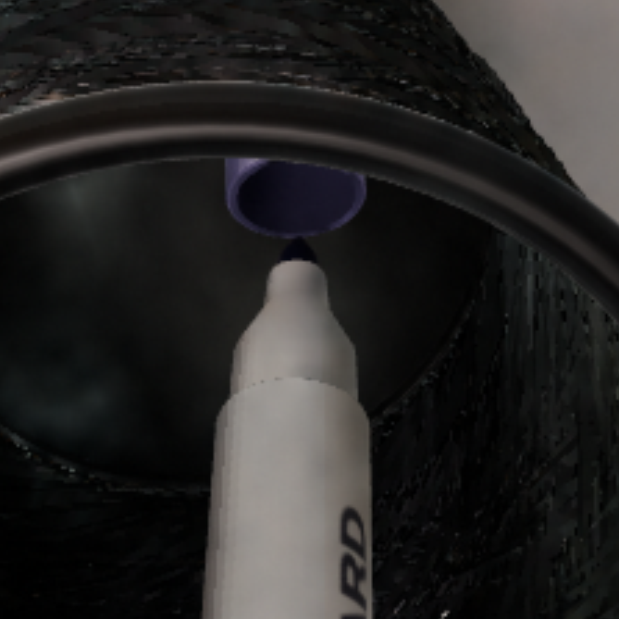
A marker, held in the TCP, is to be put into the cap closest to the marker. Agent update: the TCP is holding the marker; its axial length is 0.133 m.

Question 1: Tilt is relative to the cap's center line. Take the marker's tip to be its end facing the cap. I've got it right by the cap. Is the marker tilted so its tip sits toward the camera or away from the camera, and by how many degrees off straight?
Tip away from the camera, 9°
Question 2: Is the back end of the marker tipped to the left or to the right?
left
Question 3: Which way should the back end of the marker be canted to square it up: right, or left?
It should be canted right.
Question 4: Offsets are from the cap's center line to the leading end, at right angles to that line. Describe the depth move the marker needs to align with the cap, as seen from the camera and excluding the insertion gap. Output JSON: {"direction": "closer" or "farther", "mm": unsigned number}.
{"direction": "closer", "mm": 3}
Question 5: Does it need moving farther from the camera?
No.
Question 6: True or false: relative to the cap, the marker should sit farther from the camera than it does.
False
